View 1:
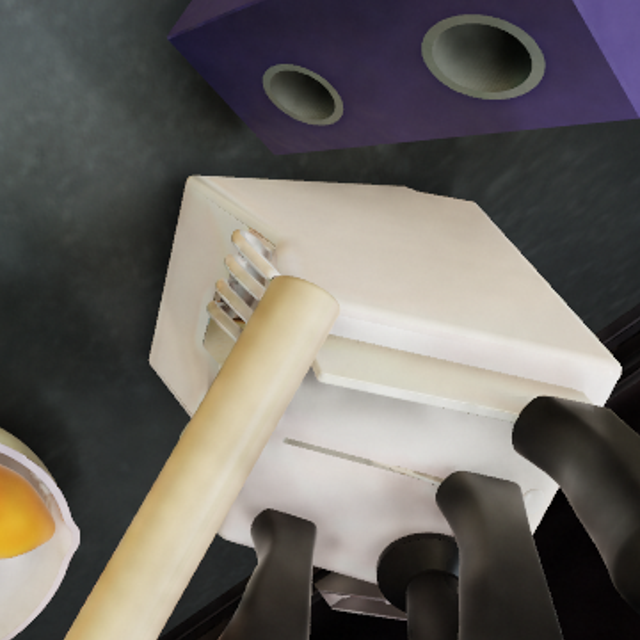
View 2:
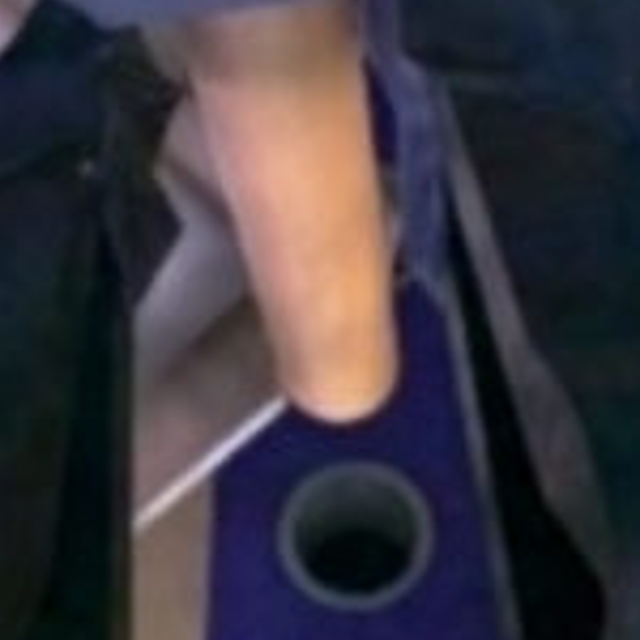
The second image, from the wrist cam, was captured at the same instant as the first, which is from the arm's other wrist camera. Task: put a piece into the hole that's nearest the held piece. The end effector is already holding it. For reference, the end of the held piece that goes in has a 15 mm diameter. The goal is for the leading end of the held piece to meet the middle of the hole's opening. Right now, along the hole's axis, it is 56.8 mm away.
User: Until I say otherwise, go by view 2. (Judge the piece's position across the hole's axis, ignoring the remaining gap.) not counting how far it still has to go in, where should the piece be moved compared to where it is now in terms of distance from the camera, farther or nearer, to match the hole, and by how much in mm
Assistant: nearer, 7.0 mm
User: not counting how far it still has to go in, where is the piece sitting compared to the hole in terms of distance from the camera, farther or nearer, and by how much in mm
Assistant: farther, 7.0 mm
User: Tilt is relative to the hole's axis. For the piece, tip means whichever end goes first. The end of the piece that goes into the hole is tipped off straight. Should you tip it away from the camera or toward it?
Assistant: toward
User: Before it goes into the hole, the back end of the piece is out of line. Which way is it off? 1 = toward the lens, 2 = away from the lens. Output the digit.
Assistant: 1
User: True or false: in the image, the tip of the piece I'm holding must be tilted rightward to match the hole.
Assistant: False
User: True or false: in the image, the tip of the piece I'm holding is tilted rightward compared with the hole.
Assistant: True
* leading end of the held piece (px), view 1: [307, 291]
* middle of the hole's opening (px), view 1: [480, 59]
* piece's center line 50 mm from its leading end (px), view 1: [186, 509]
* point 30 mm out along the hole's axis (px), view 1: [402, 180]
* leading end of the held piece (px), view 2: [340, 367]
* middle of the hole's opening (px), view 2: [355, 534]
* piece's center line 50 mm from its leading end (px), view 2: [305, 227]
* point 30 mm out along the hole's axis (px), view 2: [352, 479]
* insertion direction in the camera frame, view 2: [-0.01, 0.32, 0.95]
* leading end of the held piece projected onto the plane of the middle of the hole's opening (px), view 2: [349, 489]
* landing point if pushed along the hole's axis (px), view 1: [451, 69]
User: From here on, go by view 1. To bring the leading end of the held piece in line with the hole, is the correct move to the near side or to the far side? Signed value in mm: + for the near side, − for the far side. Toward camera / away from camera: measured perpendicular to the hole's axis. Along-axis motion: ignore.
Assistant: 6.0
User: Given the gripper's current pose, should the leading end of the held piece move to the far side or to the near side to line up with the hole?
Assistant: near side
